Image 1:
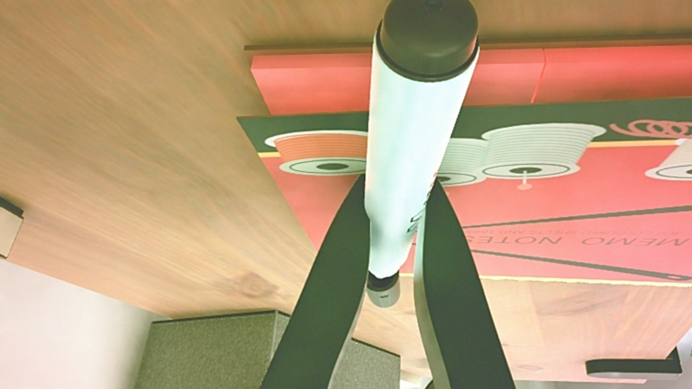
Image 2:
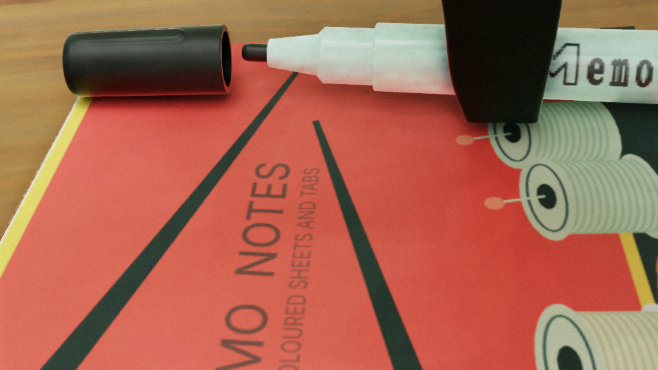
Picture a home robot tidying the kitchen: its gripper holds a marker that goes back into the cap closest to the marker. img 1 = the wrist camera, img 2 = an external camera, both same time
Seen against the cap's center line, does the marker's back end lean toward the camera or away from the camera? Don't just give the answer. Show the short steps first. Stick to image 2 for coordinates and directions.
If it were straight, the marker would be seen about 81° from end-on
It's seen about 76° from end-on
Its back end leans 81 - 76 = 5° toward the camera, so its leading end points away from the camera
Answer: Toward
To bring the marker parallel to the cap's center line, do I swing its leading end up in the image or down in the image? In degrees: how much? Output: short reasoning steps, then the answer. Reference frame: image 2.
Leading end at (242, 52)
50 mm back along its center line: (475, 60)
If it were straight, that would be at (474, 44)
The difference has a component of 16.6 px down in the image
At about 4.78 px/mm, that's 16.6 / 4.78 = 3.5 mm
Its back end leans asin(3.5 / 50) = 4° that way, so its leading end points up in the image
Answer: Down, 4°
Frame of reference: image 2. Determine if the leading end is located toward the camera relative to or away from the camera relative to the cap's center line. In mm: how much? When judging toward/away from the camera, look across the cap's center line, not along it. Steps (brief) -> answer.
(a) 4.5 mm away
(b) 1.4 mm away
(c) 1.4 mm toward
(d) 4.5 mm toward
Image 2: leading end at (242, 52), cap at (226, 59)
Image 1: leading end at (380, 274), cap at (379, 271)
Let g be the gap along the axis, d the offset away from image 2's camera, and s the offset downward in image 2
s ≈ -1.4 mm
In image 2 it looks 3.6 mm out along the axis: 0.98 g + 0.17 d = 3.6
In image 1 it looks 0.1 mm across the axis (right is positive): -0.75 d + 0.66 s = 0.1
Solving: g = 3.9 mm, d = -1.4 mm
Answer: c
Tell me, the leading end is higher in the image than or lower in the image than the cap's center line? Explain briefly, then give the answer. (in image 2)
Leading end at (242, 52), cap at (226, 59)
Gap along the axis ≈ 3.9 mm
Pushed straight in, it lands at (225, 52)
Its miss has a component of 6.5 px up in the image
Scale that way ≈ 4.63 px/mm
Offset = 6.5 / 4.63 = 1.4 mm
Answer: Higher
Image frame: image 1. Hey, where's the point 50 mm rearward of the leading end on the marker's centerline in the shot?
(390, 223)
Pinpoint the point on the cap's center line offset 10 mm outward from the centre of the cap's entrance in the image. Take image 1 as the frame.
(377, 264)
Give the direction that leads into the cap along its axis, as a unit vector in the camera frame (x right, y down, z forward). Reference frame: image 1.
[0.12, 0.41, 0.90]
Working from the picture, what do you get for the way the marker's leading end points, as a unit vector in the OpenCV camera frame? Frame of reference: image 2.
[-0.99, -0.06, 0.16]
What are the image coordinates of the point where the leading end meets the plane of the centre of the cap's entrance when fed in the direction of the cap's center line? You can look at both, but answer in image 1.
(380, 276)
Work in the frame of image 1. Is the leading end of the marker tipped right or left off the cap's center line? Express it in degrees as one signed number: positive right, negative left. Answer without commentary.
-7
